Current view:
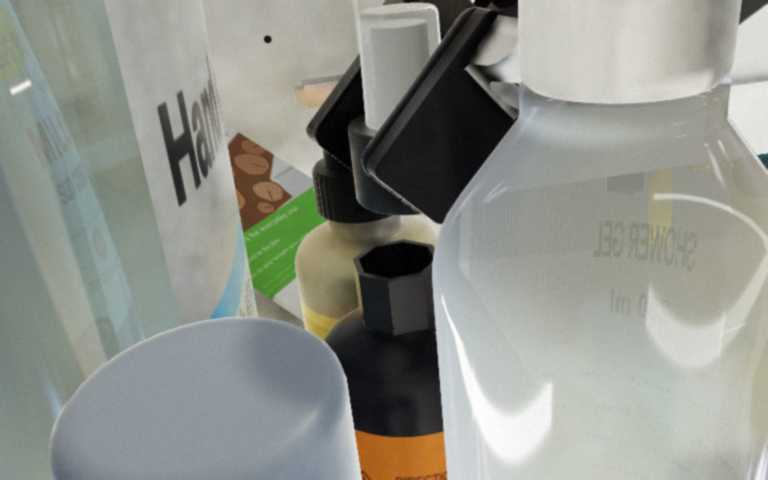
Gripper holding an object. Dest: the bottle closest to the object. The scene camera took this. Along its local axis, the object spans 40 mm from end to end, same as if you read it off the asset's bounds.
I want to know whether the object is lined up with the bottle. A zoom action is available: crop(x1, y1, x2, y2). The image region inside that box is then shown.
crop(210, 0, 580, 370)
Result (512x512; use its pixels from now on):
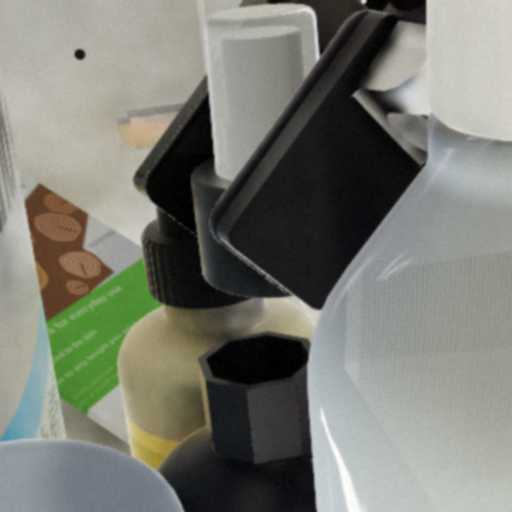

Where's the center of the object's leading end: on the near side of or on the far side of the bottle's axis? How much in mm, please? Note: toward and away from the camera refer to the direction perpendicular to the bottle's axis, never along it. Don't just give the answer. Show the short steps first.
Leading end at [280, 267], bottle at [258, 358]
Gap along the axis ≈ 14.2 mm
Pushed straight on, it lands at [286, 343]
Its miss has a component of 12.2 px to the far side
Scale that way ≈ 2.68 px/mm
Offset = 12.2 / 2.68 = 4.6 mm
Answer: 4.6 mm to the far side

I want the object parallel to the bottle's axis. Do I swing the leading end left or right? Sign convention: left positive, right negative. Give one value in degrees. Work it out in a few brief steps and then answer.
Leading end at [280, 267]
30 mm back along its center line: [264, 82]
If it were straight, that would be at [265, 81]
The difference has a component of 0.4 px left
At about 6.67 px/mm, that's 0.4 / 6.67 = 0.1 mm
Its top leans asin(0.1 / 30) = 0° that way
Answer: 0

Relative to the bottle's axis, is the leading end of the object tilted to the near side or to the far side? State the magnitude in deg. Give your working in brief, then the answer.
Leading end at [280, 267]
30 mm back along its center line: [264, 82]
If it were straight, that would be at [265, 81]
The difference has a component of 0.3 px to the near side
At about 1.27 px/mm, that's 0.3 / 1.27 = 0.2 mm
Its top leans asin(0.2 / 30) = 0° that way
Answer: 0°

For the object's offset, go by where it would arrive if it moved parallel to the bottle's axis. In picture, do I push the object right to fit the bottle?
No

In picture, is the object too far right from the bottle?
Yes
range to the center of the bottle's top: 15.4 cm
